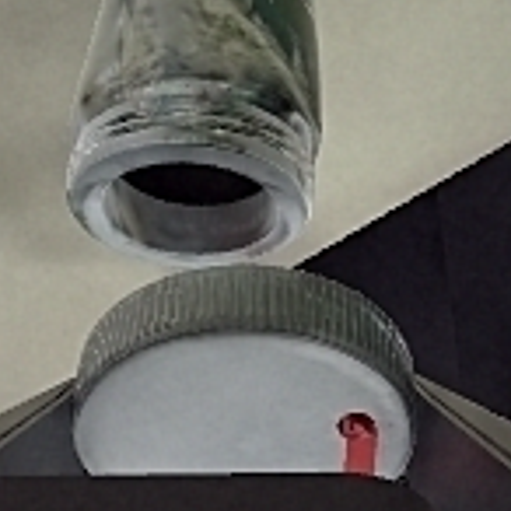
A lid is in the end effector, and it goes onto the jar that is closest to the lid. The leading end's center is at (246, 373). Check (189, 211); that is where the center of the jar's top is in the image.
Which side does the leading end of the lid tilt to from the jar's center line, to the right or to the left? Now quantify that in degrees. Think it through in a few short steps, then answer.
Leading end at (246, 373)
10 mm back along its center line: (244, 438)
If it were straight, that would be at (243, 445)
The difference has a component of 0.4 px to the right
At about 6.67 px/mm, that's 0.4 / 6.67 = 0.1 mm
Its back end leans asin(0.1 / 10) = 1° that way, so its leading end points to the left
=> Left, 1°
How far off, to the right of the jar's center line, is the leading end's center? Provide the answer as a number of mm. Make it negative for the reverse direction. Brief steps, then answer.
Leading end at (246, 373), jar at (189, 211)
Gap along the axis ≈ 28.1 mm
Pushed straight on, it lands at (254, 209)
Its miss has a component of 65.0 px to the right
Scale that way ≈ 5.44 px/mm
Offset = 65.0 / 5.44 = 11.9 mm
=> 11.9
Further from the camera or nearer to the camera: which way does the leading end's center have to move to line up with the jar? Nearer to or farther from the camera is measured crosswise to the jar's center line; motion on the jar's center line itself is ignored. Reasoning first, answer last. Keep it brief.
Leading end at (246, 373), jar at (189, 211)
Gap along the axis ≈ 28.1 mm
Pushed straight on, it lands at (254, 209)
Its miss has a component of 6.7 px nearer to the camera
Scale that way ≈ 2.8 px/mm
Offset = 6.7 / 2.8 = 2.4 mm
=> Further
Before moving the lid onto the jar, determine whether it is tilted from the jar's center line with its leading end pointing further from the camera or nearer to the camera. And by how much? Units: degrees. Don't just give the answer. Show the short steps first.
If it were straight, the lid would be seen about 70° from end-on
It's seen about 57° from end-on
Its back end leans 70 - 57 = 13° nearer to the camera, so its leading end points further from the camera
=> Further, 13°
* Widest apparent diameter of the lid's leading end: 331 px
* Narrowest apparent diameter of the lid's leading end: 208 px
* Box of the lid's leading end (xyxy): [81, 260, 412, 469]
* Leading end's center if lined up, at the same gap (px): (171, 375)
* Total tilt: 13°
